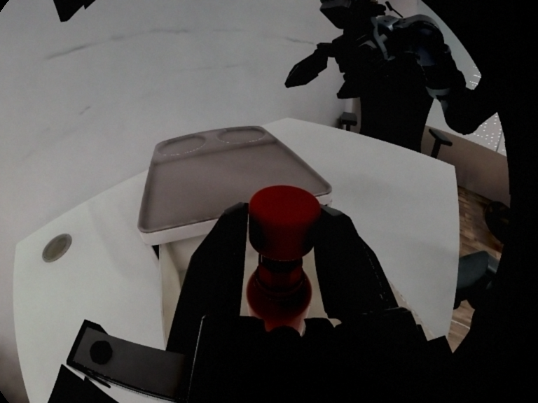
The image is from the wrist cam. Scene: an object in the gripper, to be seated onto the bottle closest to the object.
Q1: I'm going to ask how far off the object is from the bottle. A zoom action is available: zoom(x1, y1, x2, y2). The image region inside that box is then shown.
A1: zoom(210, 210, 340, 340)
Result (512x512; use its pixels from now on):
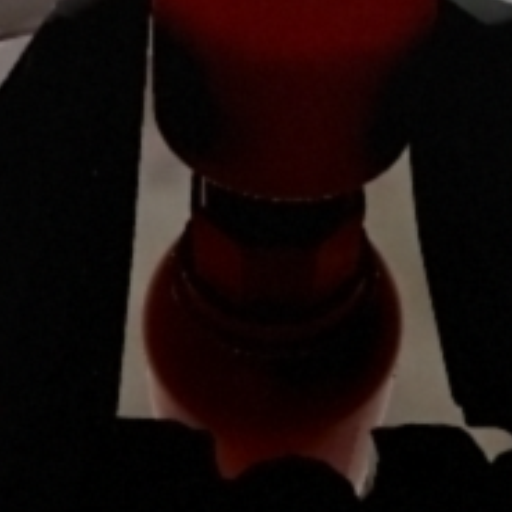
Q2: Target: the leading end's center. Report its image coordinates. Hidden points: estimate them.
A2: [283, 107]
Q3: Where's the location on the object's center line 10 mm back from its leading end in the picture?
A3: [290, 40]
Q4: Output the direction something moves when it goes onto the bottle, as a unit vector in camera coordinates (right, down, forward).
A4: [0.01, 0.82, 0.57]
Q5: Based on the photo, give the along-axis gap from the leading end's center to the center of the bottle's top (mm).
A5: 19.0
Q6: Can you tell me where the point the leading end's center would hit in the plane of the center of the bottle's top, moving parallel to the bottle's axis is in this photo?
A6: [279, 209]
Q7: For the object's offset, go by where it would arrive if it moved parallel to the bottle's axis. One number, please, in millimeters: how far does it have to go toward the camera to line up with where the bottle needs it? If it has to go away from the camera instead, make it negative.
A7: -5.5 mm
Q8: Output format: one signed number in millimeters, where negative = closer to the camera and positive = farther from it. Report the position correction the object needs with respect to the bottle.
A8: 5.5
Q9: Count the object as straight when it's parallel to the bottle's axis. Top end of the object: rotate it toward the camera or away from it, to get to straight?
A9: Toward
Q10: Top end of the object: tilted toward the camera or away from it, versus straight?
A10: Away
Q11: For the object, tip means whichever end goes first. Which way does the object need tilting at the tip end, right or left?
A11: Right
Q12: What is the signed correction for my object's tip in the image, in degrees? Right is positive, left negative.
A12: 3°
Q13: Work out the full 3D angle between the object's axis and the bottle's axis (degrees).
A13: 4
